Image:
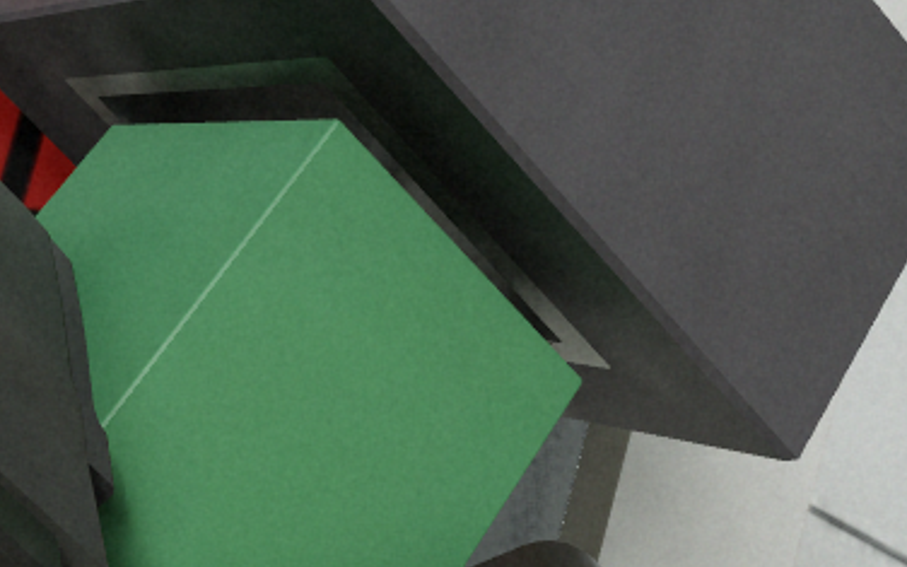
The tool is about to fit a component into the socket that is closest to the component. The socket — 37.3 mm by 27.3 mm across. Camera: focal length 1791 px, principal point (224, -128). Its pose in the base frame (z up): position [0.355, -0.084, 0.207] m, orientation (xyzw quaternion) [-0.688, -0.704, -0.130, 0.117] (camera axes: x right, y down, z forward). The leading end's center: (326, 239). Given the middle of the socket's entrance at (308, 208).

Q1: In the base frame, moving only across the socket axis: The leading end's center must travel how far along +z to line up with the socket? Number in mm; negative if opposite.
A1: -7
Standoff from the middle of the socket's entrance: 3 mm
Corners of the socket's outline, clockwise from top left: (96, 96), (323, 82), (563, 343), (297, 304)
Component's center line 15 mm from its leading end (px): (206, 400)

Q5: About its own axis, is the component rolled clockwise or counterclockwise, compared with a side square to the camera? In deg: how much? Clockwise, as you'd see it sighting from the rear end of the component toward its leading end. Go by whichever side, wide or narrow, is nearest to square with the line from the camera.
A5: 25 deg clockwise
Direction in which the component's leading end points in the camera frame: [0.60, -0.68, 0.42]
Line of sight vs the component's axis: 72 deg

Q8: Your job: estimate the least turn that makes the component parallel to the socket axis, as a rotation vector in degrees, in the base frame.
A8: [-1, -1, 0]

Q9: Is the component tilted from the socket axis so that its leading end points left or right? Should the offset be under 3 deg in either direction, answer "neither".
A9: neither
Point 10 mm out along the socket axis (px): (234, 307)
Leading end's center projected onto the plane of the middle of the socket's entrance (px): (350, 207)

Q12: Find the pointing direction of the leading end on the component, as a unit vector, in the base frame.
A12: [-0.69, 0.69, -0.20]

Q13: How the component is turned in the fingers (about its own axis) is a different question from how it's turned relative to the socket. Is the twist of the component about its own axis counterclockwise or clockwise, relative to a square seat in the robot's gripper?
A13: Counterclockwise
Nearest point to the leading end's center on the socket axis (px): (285, 239)

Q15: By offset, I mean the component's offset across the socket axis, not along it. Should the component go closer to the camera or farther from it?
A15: Farther

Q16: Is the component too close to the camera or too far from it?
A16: Too close

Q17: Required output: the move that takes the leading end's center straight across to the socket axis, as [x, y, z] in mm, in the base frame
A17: [1.4, -0.7, -6.5]

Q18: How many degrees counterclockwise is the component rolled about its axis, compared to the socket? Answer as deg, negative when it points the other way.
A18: +1
